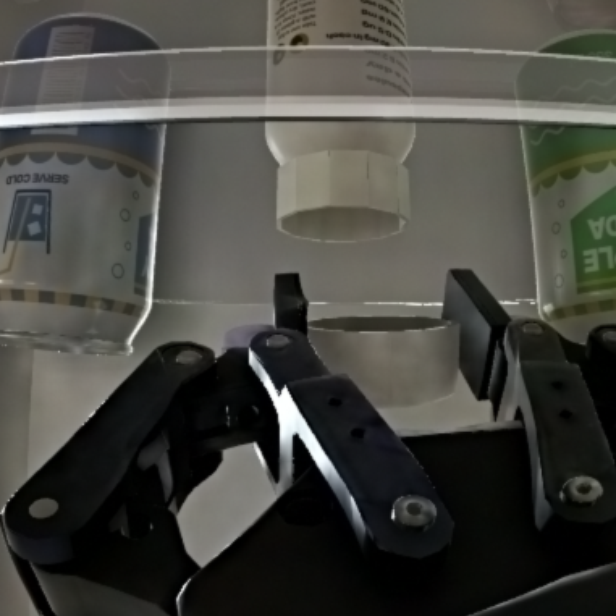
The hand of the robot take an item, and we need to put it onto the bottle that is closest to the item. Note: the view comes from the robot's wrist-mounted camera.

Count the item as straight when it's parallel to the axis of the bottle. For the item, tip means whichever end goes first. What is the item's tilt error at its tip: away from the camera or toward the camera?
The tip is off by 12° toward the camera.
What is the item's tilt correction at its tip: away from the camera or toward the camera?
The tip needs 12° away from the camera.
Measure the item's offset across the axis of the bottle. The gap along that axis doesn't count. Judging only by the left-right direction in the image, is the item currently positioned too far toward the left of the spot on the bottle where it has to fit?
No
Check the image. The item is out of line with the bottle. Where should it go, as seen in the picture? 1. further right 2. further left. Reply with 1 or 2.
2
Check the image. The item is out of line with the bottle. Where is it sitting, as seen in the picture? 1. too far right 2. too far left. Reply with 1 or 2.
1
